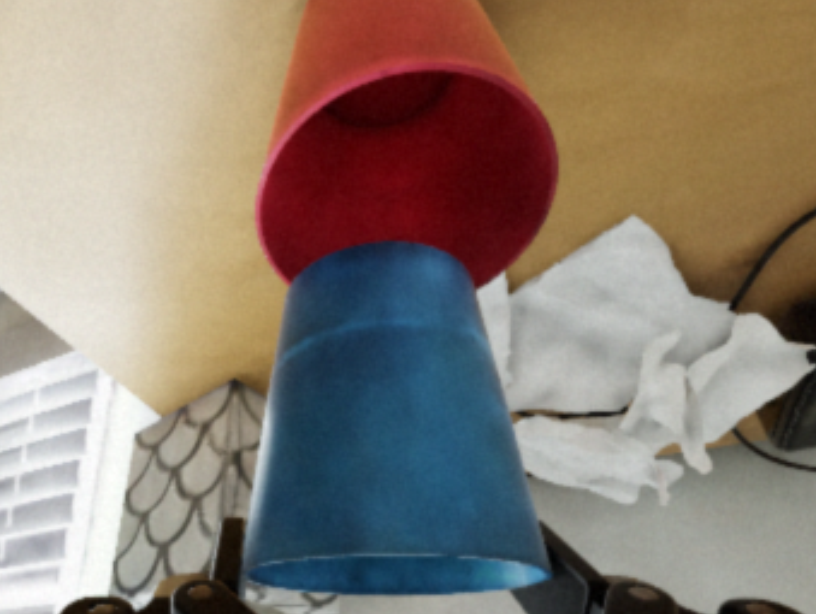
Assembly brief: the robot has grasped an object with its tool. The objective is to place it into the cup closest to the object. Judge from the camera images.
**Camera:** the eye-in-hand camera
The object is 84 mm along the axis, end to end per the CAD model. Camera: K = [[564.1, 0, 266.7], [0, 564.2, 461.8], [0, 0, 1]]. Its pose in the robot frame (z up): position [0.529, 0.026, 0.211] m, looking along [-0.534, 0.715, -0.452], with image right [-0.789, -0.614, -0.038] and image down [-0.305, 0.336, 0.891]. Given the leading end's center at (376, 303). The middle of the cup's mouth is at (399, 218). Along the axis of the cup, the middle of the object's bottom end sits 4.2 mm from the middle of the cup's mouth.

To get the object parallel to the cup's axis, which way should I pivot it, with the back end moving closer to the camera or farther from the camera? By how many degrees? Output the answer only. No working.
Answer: Closer, 8°
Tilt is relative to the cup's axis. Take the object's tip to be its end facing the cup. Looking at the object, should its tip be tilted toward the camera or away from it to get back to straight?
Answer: away
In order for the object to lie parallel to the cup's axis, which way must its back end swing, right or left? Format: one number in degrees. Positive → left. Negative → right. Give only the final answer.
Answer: -1
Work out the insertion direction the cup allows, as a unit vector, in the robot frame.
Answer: [0.00, 0.00, -1.00]
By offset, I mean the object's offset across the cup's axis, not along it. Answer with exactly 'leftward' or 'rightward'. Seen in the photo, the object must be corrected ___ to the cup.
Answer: rightward
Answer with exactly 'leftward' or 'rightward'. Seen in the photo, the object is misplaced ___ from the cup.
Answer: leftward
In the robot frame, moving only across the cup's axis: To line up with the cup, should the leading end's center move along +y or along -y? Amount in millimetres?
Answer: -y, 22.8 mm
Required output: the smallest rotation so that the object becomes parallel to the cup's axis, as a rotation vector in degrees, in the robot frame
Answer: [6, 5, 0]
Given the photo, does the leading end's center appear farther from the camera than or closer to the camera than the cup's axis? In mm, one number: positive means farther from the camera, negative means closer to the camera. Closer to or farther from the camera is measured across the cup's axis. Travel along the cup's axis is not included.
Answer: 26.5
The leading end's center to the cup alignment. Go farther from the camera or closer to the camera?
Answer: Closer
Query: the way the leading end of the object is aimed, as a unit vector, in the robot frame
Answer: [0.09, -0.10, -0.99]
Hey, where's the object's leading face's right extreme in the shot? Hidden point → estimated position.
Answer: (473, 292)
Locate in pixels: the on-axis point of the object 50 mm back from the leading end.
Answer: (382, 457)
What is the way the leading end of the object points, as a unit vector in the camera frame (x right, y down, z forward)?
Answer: [0.03, -0.95, 0.33]
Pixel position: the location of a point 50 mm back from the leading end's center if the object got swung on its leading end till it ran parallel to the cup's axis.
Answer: (385, 447)
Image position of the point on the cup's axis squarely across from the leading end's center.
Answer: (400, 230)
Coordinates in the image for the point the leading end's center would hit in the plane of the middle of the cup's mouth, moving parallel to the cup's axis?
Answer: (375, 293)
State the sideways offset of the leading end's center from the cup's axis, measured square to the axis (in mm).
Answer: 27.7 mm
